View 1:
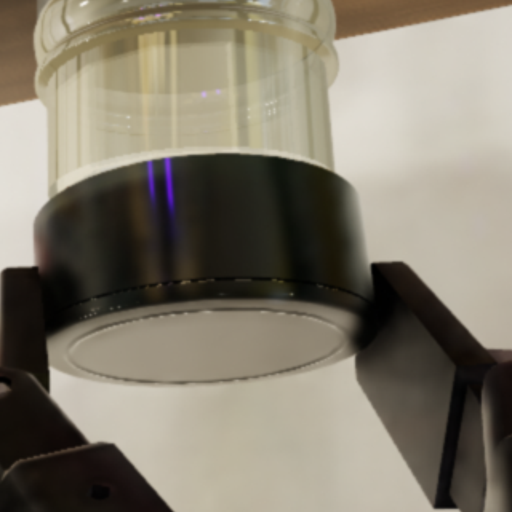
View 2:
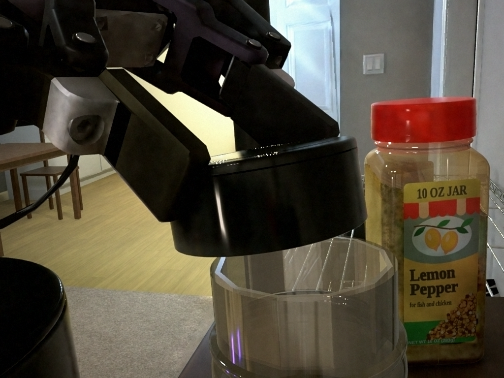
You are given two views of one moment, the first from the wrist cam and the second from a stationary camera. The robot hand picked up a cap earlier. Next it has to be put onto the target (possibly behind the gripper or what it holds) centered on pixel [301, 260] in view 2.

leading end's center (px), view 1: (193, 223)
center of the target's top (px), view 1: (189, 193)
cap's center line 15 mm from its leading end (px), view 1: (200, 308)
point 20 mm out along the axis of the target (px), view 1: (194, 302)
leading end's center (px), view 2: (270, 228)
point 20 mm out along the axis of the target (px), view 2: (298, 190)
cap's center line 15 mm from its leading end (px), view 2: (261, 176)
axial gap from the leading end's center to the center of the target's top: 8 mm
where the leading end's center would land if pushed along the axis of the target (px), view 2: (272, 256)
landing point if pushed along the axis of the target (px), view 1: (191, 177)

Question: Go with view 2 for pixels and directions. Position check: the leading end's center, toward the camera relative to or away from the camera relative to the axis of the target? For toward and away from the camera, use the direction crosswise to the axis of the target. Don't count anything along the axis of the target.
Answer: away

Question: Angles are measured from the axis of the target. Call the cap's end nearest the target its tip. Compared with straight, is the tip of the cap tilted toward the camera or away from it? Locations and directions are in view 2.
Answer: The tip is tilted 5° toward the camera.

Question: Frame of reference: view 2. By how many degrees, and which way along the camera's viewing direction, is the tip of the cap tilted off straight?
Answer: 5° toward the camera

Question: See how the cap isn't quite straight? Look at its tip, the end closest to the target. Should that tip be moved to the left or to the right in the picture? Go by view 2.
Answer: Left

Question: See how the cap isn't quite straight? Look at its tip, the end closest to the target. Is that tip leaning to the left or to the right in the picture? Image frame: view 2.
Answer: Right

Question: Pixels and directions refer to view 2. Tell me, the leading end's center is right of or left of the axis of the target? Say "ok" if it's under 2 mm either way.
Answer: left

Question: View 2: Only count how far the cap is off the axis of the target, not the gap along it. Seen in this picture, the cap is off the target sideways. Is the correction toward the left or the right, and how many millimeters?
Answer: Toward the right, 8 mm

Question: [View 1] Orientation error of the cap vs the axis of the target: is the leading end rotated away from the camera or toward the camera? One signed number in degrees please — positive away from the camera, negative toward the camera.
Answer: 7

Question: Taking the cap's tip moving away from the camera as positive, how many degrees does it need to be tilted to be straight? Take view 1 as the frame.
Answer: -7°
